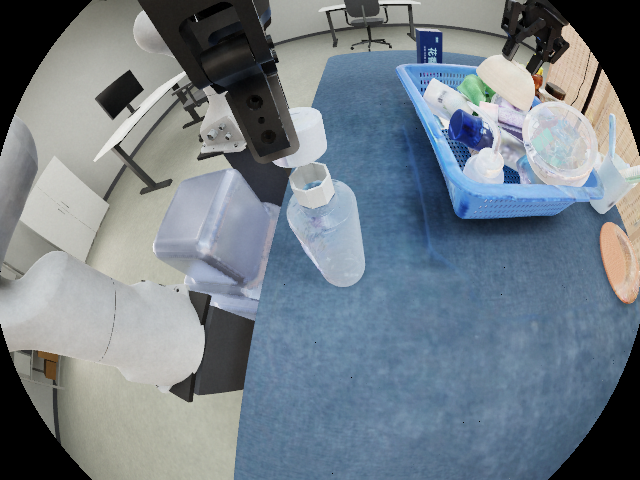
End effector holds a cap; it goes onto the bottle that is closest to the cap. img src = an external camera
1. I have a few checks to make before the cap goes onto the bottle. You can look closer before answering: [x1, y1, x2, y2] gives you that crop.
[260, 110, 360, 210]
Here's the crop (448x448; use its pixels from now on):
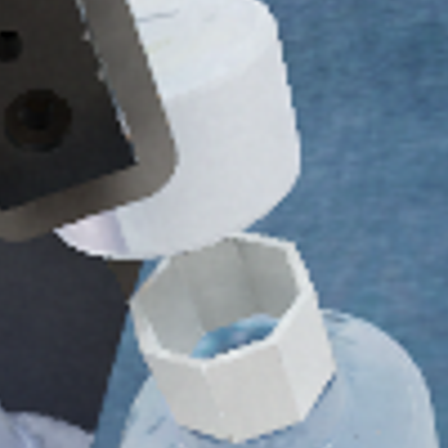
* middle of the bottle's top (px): x=218, y=295
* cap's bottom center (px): x=175, y=184
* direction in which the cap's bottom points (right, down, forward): [0.18, 0.56, 0.81]
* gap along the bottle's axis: 21.0 mm
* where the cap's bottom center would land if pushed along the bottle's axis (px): x=219, y=294

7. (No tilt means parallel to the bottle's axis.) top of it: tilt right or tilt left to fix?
left

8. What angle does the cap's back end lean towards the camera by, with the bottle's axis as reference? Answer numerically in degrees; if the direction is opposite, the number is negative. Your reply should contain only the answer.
-4.4

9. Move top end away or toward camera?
toward
